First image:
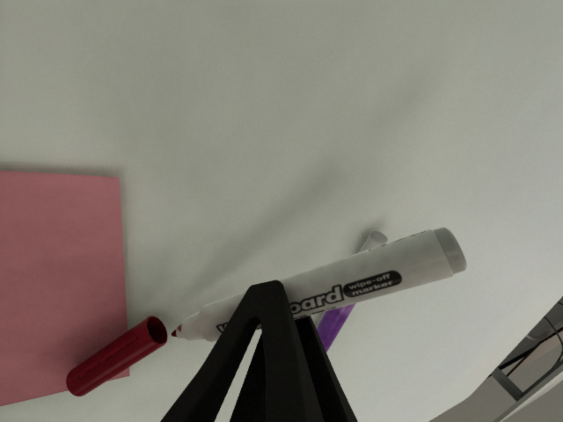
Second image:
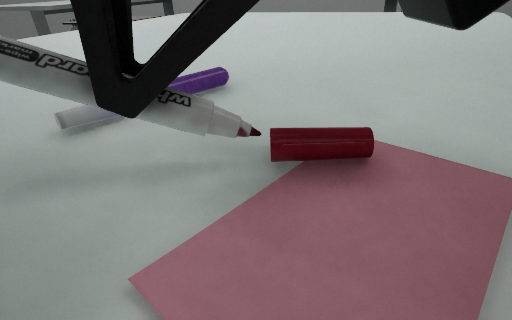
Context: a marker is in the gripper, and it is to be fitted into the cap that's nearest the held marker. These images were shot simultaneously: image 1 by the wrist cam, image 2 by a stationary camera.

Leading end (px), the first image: (171, 334)
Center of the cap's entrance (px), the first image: (157, 330)
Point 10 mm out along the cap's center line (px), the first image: (174, 318)
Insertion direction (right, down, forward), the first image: [-0.84, 0.54, -0.04]
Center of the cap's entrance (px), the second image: (270, 145)
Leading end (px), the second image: (261, 134)
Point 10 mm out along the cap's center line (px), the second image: (248, 145)
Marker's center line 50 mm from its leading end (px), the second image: (151, 102)
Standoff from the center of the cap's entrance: 0.39 cm
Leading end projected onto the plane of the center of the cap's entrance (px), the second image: (270, 134)
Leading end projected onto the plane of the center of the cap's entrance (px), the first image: (164, 339)
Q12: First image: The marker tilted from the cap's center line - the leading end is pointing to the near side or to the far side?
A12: Far side
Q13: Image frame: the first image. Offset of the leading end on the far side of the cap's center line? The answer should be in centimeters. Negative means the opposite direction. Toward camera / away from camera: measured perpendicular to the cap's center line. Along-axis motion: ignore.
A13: 0.18
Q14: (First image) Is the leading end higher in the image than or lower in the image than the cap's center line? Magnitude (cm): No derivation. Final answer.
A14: Lower, 0.56 cm
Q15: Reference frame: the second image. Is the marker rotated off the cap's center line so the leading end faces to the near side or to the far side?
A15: Far side
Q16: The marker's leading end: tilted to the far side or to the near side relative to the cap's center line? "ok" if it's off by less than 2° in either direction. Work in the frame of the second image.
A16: Far side
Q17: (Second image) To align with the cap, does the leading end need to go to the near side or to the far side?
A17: Near side
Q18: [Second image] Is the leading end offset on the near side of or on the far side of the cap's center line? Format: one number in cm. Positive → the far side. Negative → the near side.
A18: 0.32
